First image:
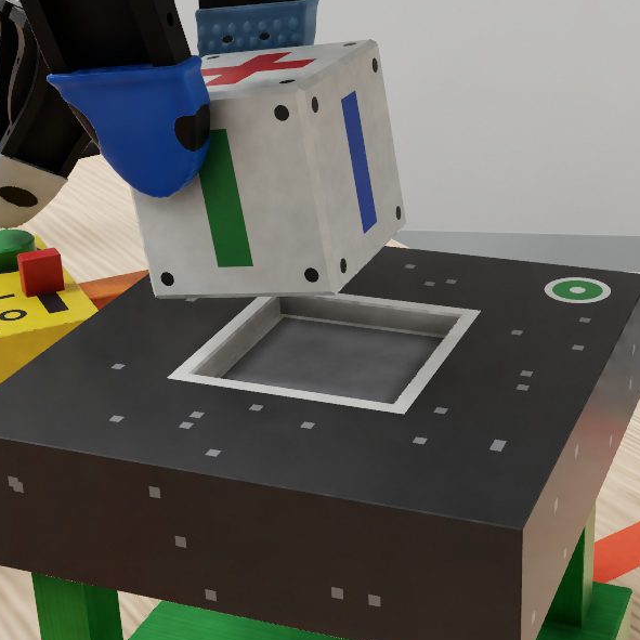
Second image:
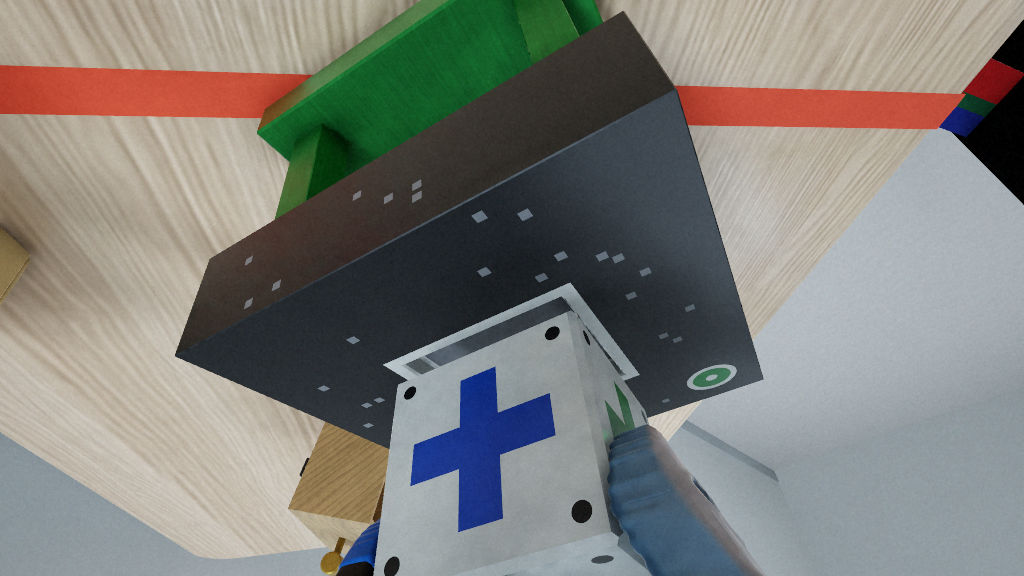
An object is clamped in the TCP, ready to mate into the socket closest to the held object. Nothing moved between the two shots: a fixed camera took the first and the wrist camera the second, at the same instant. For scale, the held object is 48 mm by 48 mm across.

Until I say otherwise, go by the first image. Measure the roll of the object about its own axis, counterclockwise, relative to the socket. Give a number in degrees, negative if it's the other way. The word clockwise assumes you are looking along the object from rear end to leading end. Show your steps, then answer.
Across its leading end, its midline runs from (198, 265) to (375, 260)
Matched to the socket, that would run from (198, 265) to (375, 260)
So it's rolled about 0°
=> 0
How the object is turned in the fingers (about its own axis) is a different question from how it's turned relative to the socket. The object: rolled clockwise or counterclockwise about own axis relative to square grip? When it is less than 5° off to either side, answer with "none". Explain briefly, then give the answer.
Across its leading end, its midline runs from (198, 265) to (375, 260)
Square in the fingers, that would run from (197, 266) to (376, 259)
So it's rolled about 1° clockwise
=> none
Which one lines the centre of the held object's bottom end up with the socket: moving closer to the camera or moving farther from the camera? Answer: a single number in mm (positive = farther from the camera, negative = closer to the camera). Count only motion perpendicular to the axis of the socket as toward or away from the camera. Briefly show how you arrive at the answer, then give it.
The first image: leading end at (284, 262), socket at (330, 343)
The second image: leading end at (527, 396), socket at (521, 370)
Let g be the gap along the axis, d the offset away from the first image's camera, and s the offset to the right in the first image
s ≈ -10.2 mm
In the first image it looks 20.0 mm out along the axis: 0.91 g + 0.42 d + 0.01 s = 20.0
In the second image it looks 6.7 mm out along the axis: 0.87 g - 0.37 d + 0.34 s = 6.7
Solving: g = 16.7 mm, d = 11.7 mm
=> -11.7
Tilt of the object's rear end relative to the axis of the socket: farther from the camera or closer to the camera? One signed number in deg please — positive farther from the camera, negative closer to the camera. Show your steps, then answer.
If it were straight, the object would be seen about 68° from end-on
It's seen about 72° from end-on
Its rear end leans 72 - 68 = 4° farther from the camera, so its leading end points closer to the camera
=> 4
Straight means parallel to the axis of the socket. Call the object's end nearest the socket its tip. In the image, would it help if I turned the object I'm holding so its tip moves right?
No
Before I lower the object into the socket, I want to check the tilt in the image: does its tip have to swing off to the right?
No
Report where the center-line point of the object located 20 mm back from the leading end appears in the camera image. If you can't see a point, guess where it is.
(269, 184)
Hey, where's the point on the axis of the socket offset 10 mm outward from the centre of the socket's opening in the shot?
(329, 304)
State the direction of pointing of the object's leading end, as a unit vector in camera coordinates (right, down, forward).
[0.16, 0.93, 0.34]
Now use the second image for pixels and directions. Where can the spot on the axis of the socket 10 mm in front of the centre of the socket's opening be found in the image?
(526, 399)
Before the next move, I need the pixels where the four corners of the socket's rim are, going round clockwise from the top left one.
(403, 365), (562, 297), (624, 374), (492, 422)
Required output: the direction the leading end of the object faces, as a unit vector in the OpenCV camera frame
[-0.06, -0.68, 0.73]
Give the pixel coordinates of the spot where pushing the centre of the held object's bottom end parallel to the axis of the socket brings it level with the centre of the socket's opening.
(518, 342)
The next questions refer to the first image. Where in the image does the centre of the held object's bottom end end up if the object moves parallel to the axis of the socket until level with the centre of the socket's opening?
(288, 325)
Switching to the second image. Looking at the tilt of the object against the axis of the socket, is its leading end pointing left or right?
right
